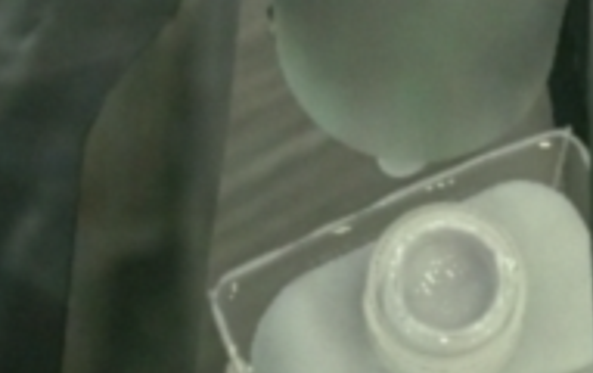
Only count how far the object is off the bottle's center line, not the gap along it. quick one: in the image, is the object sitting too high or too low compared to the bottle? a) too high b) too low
a
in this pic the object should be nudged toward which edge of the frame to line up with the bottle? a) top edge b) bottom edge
b
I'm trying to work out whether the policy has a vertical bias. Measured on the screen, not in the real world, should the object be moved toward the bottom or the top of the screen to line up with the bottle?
Bottom
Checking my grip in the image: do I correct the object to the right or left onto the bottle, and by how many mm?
Right, 3.1 mm
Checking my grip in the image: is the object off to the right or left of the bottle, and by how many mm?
Left, 3.1 mm
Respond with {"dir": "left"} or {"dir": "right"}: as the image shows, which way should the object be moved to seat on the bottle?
{"dir": "right"}
